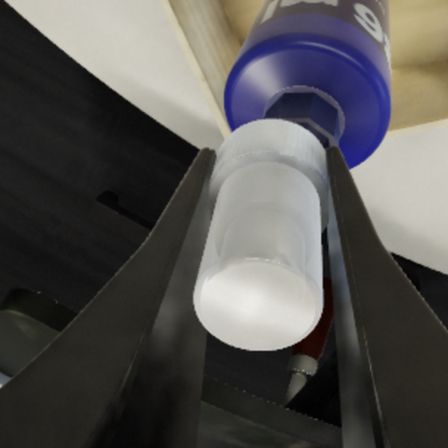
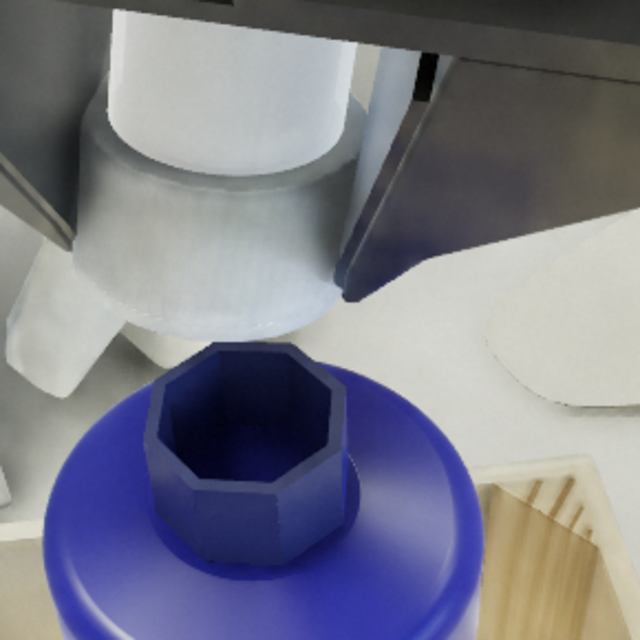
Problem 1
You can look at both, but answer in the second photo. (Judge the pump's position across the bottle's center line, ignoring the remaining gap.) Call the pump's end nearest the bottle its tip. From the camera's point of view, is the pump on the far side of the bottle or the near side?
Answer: The far side
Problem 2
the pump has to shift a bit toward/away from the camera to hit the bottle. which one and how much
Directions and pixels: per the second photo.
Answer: toward, 6.7 mm
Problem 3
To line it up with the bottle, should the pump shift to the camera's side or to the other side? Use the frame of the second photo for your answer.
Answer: the camera's side
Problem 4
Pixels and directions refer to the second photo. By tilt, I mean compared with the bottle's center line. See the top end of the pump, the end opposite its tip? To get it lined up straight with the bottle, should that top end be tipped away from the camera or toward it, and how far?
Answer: Toward the camera, 9 degrees.
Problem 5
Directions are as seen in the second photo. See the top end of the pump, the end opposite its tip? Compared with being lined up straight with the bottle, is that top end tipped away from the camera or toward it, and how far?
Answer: Away from the camera, 9 degrees.
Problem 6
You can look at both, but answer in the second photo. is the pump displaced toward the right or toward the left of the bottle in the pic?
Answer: toward the left
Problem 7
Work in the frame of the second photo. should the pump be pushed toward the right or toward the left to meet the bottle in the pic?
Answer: toward the right
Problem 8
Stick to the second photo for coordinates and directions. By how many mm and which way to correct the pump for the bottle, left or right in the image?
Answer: 1.9 mm right
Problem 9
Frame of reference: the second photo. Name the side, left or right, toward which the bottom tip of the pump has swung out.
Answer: left
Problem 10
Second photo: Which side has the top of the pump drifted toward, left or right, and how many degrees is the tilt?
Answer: Right, 10°
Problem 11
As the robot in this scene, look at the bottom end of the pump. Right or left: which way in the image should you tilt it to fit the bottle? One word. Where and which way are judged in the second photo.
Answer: right
